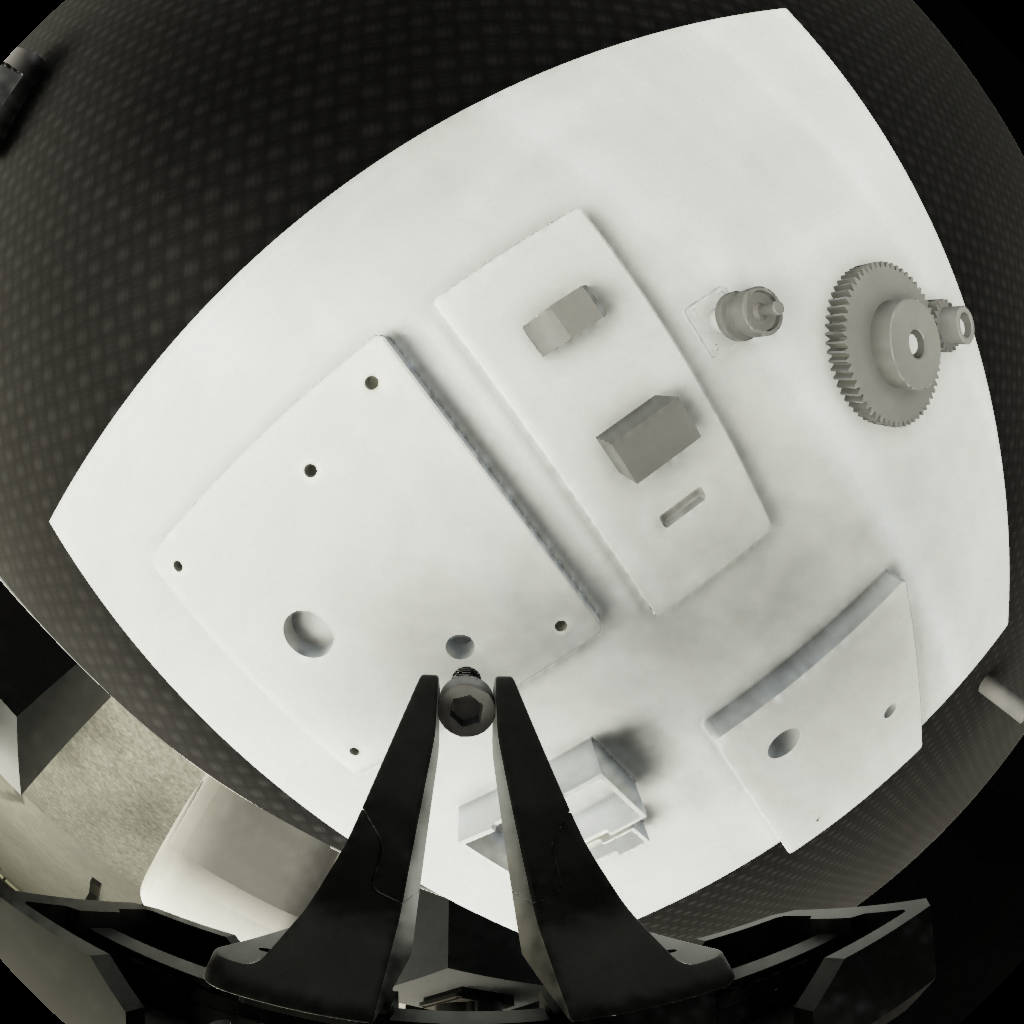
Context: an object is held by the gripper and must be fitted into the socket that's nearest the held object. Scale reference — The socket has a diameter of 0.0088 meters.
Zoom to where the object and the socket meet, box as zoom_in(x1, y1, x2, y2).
zoom_in(380, 600, 590, 810)
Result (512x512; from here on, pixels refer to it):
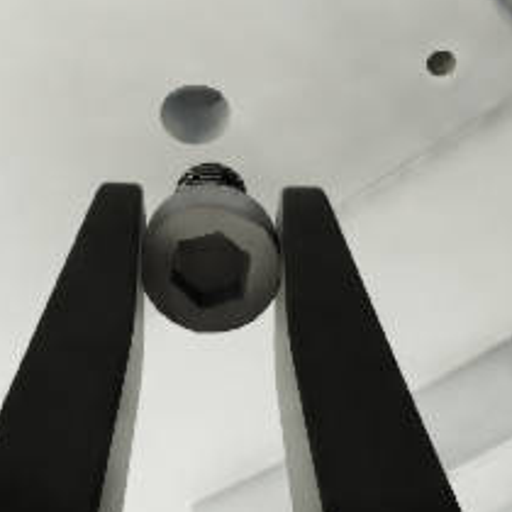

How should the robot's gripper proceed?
Swing the object's rear end 21.1 degrees farther from the camera, pivoting on its leading end. Move the object 2 mm left. Then slide it straight in.

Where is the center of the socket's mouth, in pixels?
[196, 115]

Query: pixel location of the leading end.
[210, 196]

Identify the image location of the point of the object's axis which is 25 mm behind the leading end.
[211, 260]

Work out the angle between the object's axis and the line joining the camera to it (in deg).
14.3 degrees

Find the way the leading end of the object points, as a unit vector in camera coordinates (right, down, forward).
[-0.10, 0.11, 0.99]

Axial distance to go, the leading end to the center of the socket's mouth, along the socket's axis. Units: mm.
17 mm

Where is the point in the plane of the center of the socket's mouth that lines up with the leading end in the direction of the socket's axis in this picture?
[212, 117]

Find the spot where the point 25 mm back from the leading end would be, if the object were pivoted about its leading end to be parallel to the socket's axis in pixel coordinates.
[207, 342]

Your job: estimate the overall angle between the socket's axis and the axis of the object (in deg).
21.1 degrees
